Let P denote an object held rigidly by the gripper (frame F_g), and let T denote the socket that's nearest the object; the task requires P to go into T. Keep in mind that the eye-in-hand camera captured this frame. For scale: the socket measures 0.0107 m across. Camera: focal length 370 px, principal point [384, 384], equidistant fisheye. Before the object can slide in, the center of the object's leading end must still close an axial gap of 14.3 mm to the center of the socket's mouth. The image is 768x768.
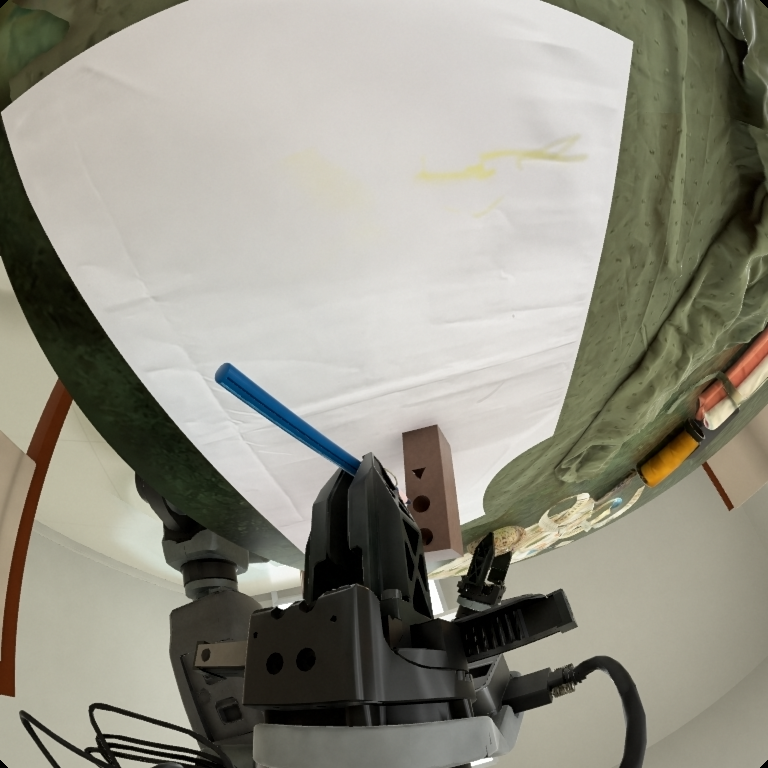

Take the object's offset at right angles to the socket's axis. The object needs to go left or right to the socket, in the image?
Right
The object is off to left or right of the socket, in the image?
Left
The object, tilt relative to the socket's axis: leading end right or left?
right
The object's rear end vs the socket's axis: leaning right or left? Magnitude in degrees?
left, 4°
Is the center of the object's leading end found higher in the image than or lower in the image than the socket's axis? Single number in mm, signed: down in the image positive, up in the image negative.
3.7
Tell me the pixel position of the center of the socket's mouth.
[421, 503]
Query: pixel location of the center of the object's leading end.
[410, 503]
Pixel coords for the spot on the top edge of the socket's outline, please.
[420, 495]
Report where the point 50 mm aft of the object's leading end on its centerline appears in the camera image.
[363, 473]
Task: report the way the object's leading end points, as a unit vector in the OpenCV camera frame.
[0.46, 0.52, 0.72]
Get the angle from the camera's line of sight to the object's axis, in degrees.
29°
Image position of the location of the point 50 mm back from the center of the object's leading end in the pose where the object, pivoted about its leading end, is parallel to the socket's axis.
[371, 470]
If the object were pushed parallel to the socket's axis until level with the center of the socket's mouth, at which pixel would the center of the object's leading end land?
[418, 510]
